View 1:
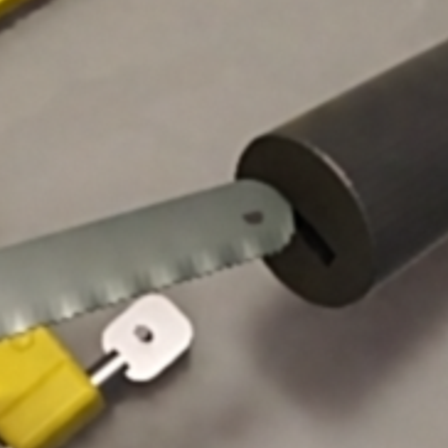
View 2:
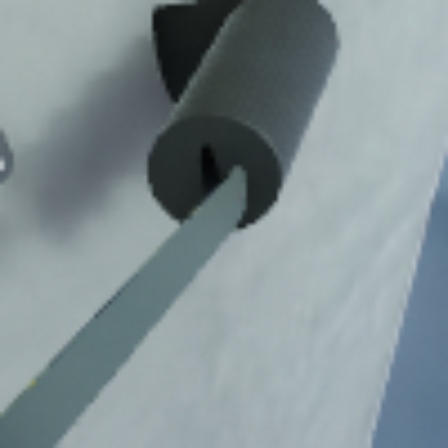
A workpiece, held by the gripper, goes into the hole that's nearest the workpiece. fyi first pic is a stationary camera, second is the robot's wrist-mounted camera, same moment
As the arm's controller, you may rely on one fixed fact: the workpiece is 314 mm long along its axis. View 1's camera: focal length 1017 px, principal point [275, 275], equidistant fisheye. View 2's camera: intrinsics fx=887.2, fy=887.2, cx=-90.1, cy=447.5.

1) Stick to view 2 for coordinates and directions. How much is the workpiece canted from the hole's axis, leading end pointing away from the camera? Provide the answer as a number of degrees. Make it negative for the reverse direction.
12
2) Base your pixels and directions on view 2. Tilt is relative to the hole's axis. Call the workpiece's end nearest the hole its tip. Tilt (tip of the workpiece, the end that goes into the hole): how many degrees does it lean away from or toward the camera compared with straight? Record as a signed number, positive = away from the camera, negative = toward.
12°
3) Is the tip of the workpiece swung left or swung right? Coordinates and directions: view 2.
It's swung right.
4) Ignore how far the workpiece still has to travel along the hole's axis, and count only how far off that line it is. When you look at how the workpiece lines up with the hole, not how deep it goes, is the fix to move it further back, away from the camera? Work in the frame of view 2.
Yes
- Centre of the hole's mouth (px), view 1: [299, 224]
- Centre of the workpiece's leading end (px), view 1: [289, 206]
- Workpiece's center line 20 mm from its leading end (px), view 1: [157, 246]
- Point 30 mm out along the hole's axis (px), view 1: [139, 324]
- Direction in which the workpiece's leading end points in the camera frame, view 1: [0.84, -0.28, 0.46]
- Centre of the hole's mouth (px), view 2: [211, 177]
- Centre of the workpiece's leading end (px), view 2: [244, 188]
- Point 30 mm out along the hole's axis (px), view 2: [168, 263]
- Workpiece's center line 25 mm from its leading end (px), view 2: [204, 233]
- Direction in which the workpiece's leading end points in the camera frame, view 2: [0.54, -0.53, 0.66]
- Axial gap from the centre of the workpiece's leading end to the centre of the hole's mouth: 5 mm
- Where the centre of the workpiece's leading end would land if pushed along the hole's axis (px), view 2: [251, 173]
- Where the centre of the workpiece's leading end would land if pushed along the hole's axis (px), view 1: [316, 190]
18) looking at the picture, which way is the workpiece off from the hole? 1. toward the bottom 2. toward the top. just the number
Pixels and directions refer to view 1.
2
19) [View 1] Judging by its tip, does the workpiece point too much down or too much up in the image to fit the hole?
down
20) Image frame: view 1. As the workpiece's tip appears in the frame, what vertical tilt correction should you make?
Tip tilted up
